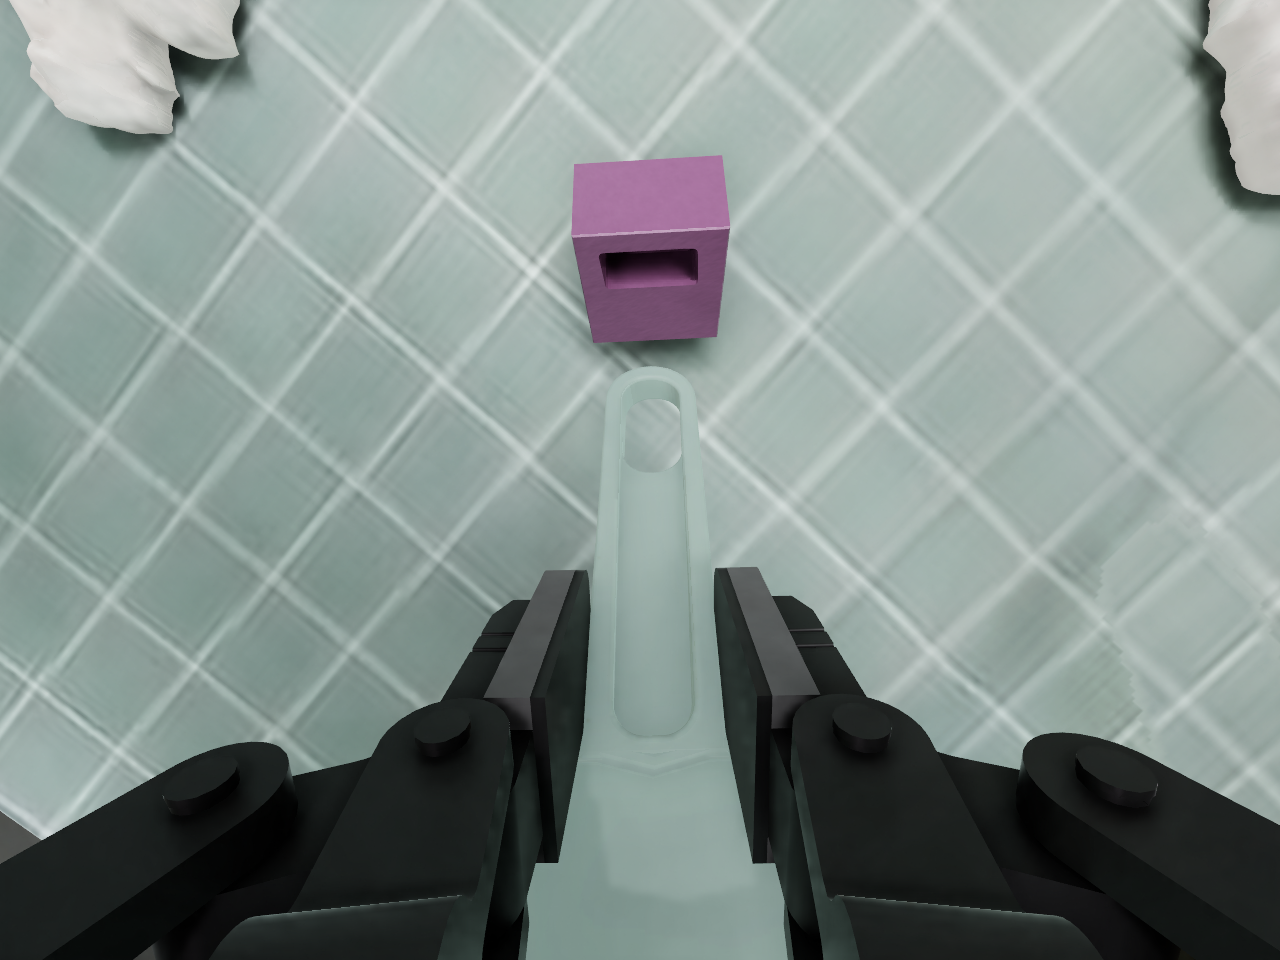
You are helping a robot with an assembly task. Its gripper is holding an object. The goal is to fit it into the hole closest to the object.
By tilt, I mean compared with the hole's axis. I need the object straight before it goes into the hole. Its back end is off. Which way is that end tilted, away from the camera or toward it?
Toward the camera.
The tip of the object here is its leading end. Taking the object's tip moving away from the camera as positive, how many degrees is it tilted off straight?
10°
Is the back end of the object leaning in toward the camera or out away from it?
toward
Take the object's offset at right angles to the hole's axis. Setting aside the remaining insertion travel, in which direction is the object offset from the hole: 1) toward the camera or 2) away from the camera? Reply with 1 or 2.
2
